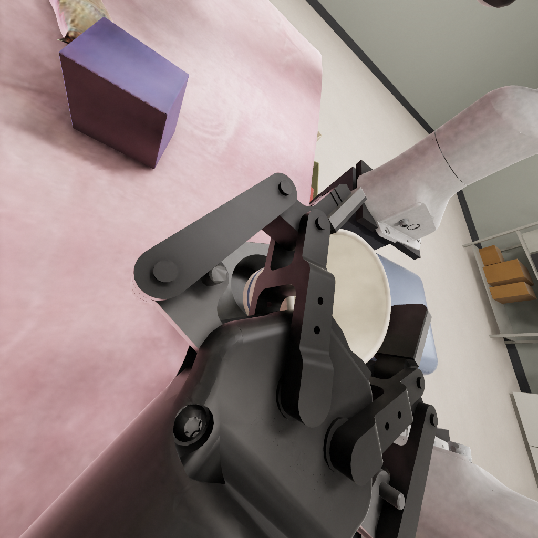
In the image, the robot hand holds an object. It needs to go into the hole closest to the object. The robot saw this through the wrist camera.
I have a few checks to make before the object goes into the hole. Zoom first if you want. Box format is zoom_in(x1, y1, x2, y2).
zoom_in(240, 200, 420, 380)
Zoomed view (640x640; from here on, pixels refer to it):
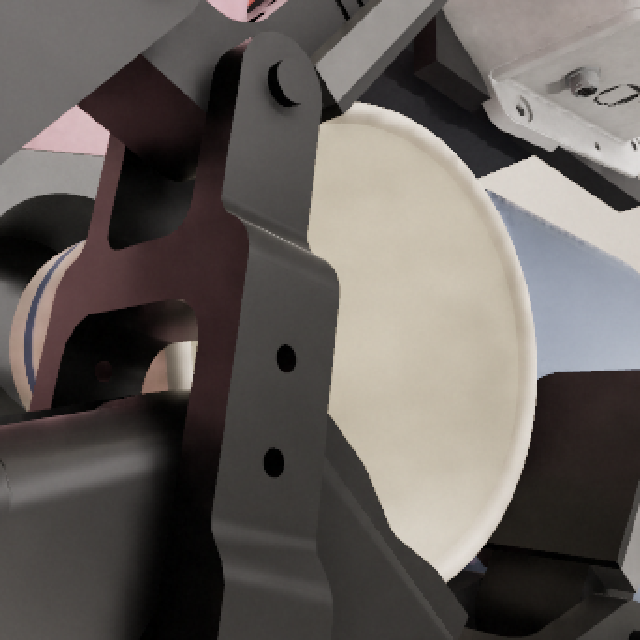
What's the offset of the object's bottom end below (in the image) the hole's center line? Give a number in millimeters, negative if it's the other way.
+12
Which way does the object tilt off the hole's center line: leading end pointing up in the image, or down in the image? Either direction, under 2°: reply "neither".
up
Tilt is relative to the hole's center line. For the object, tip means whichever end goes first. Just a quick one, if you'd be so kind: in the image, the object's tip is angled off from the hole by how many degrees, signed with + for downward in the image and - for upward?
-9°
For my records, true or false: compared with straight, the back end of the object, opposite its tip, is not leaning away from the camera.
True
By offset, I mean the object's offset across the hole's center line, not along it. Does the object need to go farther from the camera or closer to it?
Farther from the camera, by 4 mm.
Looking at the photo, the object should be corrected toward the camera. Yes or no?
No
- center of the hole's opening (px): (82, 306)
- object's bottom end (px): (109, 346)
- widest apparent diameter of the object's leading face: 217 px
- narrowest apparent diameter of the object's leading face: 188 px
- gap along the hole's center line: 10 mm
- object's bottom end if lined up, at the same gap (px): (103, 296)
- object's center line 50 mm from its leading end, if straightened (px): (247, 294)
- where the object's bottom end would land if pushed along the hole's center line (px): (87, 354)
